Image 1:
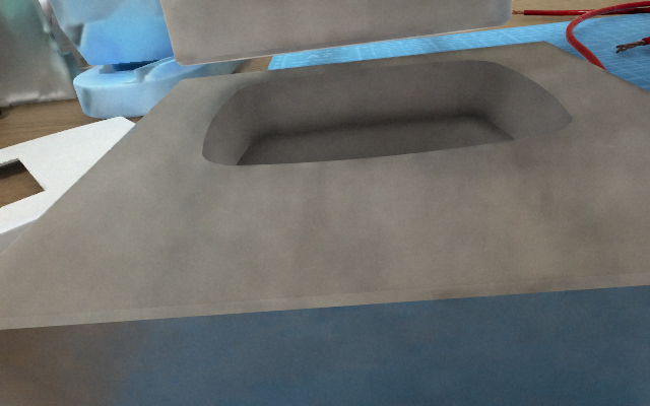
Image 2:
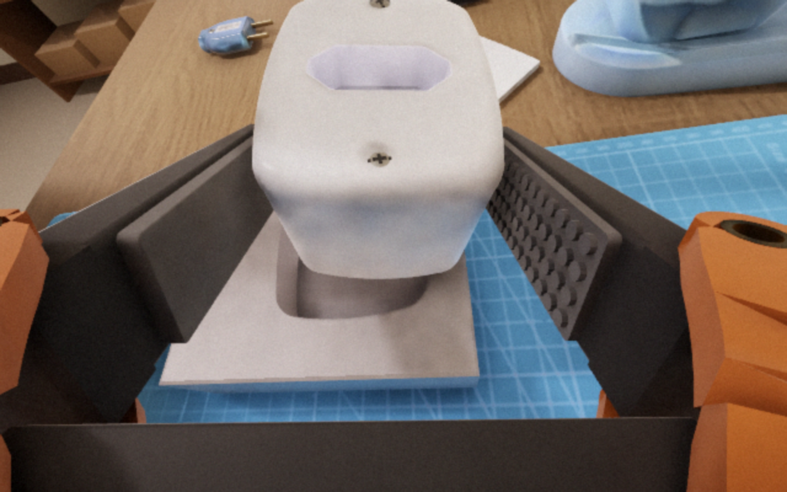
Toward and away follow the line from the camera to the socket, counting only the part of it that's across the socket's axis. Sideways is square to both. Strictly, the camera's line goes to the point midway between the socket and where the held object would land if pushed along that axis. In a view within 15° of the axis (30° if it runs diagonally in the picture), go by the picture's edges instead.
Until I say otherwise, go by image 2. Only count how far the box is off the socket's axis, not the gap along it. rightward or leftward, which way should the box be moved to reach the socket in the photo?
leftward

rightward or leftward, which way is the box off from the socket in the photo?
rightward

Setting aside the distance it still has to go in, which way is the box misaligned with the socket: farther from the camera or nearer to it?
Farther

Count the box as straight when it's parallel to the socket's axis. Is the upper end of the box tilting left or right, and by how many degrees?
Right, 12 degrees

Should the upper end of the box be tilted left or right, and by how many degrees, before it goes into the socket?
Left, 12 degrees
